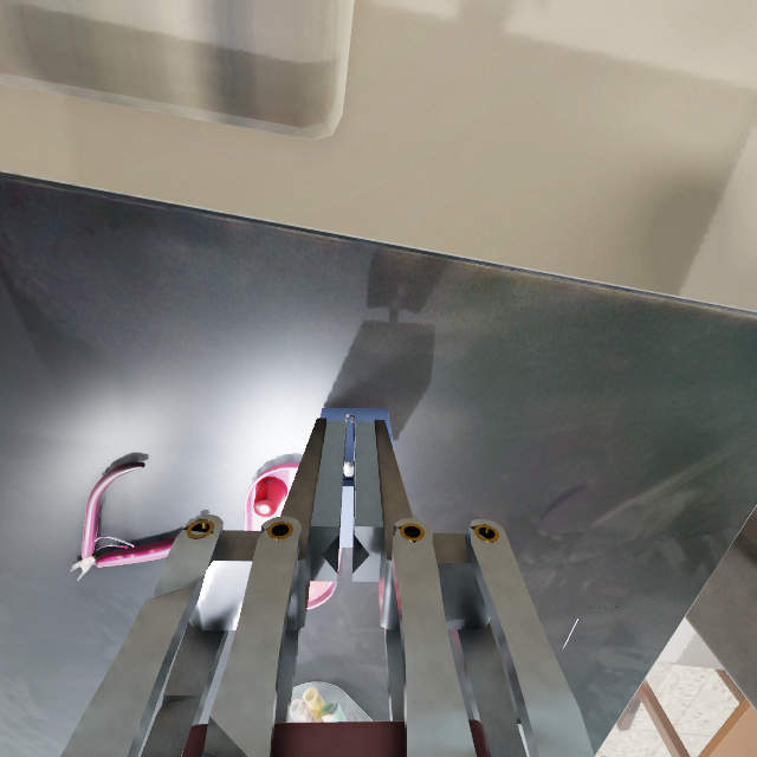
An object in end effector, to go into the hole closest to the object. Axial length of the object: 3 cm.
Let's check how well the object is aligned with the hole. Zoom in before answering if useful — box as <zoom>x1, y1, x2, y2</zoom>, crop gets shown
<zoom>280, 400, 400, 520</zoom>
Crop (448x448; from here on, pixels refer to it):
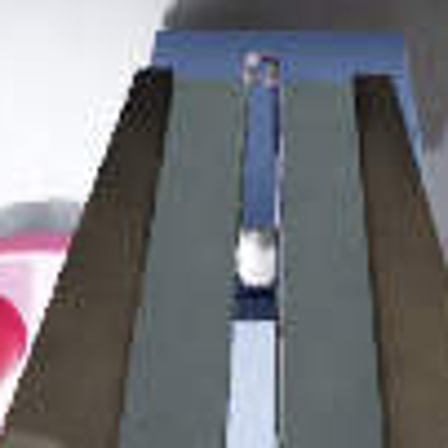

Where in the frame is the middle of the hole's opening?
[260, 294]

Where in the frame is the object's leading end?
[257, 284]

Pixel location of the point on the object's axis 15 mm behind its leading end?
[259, 170]

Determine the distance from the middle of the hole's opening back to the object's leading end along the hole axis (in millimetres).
2.5 mm

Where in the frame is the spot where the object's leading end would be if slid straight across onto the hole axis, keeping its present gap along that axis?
[260, 276]

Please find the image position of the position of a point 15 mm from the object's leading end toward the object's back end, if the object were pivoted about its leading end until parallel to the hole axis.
[258, 172]

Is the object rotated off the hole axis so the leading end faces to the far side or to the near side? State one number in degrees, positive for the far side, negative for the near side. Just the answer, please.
-1.9

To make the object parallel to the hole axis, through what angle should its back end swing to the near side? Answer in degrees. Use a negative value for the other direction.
+1.9

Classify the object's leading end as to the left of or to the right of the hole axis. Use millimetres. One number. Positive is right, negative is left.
-0.3

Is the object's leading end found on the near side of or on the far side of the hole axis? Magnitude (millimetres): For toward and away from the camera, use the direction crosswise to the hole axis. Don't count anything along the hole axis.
Near side, 1.6 mm

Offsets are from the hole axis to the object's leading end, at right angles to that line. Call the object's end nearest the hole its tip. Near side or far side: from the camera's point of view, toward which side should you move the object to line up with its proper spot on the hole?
Far side

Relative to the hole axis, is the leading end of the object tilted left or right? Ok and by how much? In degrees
Left, 0.3°
